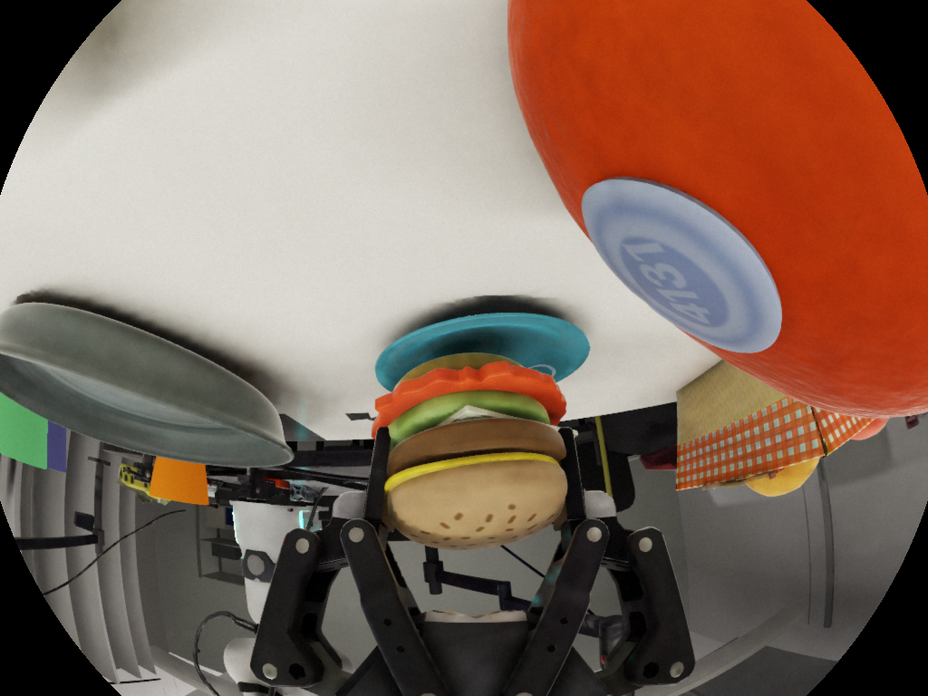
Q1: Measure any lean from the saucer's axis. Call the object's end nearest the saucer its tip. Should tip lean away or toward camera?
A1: toward

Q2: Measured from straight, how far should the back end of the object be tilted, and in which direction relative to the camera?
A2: 14.6°, away from the camera

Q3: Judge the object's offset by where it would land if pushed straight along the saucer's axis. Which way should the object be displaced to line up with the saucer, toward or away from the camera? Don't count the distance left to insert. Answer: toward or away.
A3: away

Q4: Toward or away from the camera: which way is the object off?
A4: Toward the camera

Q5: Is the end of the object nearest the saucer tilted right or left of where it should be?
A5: left

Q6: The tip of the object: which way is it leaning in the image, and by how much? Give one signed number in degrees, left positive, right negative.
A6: 1.7°

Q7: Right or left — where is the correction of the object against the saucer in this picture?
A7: Right
